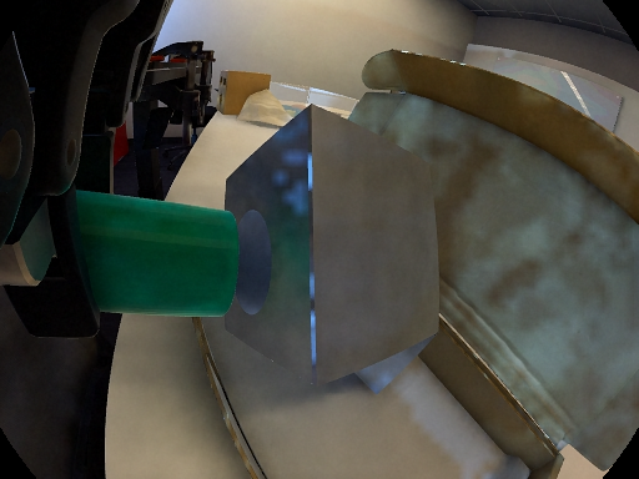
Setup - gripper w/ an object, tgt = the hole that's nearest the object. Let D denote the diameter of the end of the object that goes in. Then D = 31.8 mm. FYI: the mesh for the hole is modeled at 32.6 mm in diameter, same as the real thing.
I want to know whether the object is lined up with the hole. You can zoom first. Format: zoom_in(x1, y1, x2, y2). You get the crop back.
zoom_in(70, 90, 390, 410)
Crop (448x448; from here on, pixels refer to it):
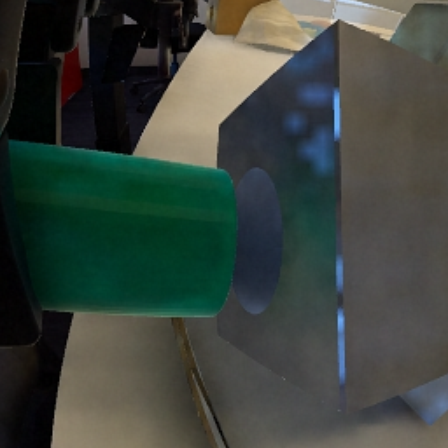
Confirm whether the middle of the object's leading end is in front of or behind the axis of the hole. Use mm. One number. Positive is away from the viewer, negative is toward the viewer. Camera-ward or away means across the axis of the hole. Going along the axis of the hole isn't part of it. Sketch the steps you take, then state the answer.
Leading end at (214, 243), hole at (249, 241)
Gap along the axis ≈ 8.1 mm
Pushed straight in, it lands at (248, 243)
Its miss has a component of 0.9 px away from the viewer
Scale that way ≈ 1.67 px/mm
Offset = 0.9 / 1.67 = 0.5 mm
So: 0.5
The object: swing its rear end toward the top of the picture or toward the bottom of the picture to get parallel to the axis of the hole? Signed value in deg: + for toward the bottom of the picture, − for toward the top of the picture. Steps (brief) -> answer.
Leading end at (214, 243)
30 mm back along its center line: (75, 230)
If it were straight, that would be at (74, 239)
The difference has a component of 9.6 px toward the top of the picture
At about 5.2 px/mm, that's 9.6 / 5.2 = 1.8 mm
Its rear end leans asin(1.8 / 30) = 3° that way, so its leading end points toward the bottom of the picture
So: 3
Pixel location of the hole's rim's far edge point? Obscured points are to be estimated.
(226, 241)
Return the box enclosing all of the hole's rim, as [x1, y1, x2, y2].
[227, 168, 282, 314]
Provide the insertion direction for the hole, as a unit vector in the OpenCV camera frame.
[0.79, 0.05, 0.62]
